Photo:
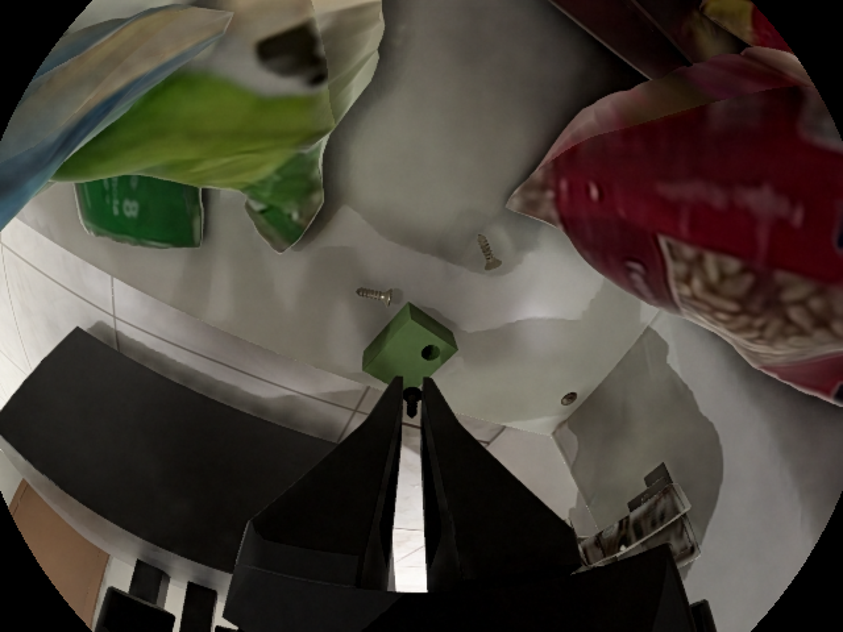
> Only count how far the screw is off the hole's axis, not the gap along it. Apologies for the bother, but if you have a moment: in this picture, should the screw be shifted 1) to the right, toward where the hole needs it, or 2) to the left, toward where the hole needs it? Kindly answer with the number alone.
1
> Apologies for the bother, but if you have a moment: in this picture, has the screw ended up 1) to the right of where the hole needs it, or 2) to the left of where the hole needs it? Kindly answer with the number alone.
2
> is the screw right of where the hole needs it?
no
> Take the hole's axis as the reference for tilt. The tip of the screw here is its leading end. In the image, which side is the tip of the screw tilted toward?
Right
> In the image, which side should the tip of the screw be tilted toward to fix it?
Left
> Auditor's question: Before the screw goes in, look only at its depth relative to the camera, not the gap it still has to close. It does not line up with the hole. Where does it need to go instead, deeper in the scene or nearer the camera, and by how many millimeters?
Deeper in the scene, 1.9 mm
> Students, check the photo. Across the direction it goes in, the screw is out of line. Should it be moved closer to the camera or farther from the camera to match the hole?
Farther
